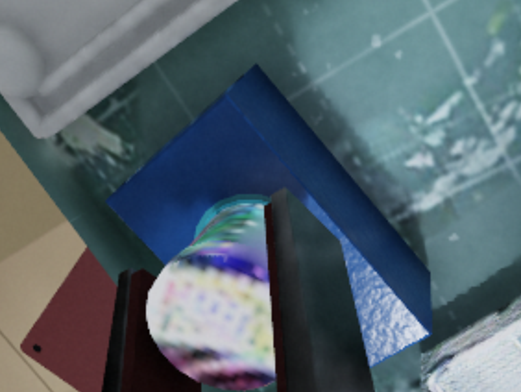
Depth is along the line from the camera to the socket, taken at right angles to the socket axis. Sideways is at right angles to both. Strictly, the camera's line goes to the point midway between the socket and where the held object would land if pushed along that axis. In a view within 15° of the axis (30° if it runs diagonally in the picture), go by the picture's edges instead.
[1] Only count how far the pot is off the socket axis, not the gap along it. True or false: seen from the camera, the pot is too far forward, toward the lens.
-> True

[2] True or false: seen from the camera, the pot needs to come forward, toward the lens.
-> False

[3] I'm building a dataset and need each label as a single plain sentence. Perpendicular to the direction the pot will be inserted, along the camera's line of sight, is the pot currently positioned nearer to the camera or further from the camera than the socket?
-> It is positioned nearer to the camera.
